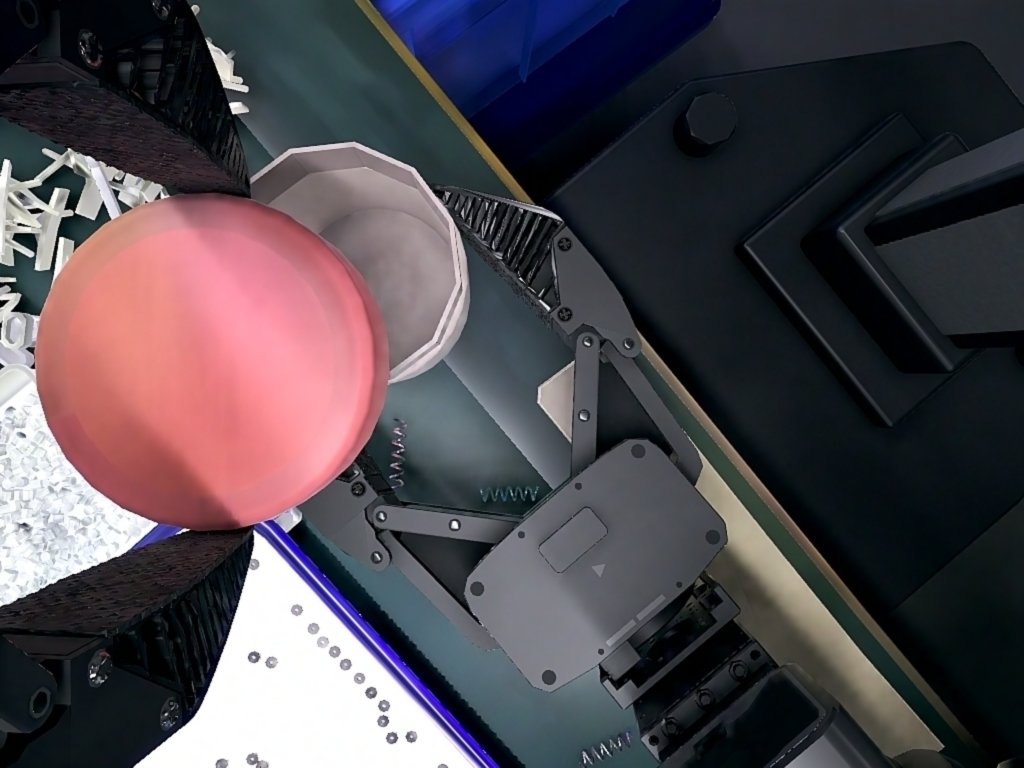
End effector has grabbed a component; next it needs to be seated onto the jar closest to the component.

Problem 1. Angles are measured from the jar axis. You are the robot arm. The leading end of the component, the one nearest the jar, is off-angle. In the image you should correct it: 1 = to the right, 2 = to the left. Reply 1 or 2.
2
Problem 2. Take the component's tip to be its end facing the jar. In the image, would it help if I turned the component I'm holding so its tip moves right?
No
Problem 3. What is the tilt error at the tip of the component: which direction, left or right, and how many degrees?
Right, 2°
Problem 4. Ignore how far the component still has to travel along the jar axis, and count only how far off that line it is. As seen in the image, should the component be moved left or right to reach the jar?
Right
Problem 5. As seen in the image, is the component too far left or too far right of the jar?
Too far left
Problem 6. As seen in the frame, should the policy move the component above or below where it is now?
Above
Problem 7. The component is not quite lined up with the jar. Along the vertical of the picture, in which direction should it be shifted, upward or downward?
Upward
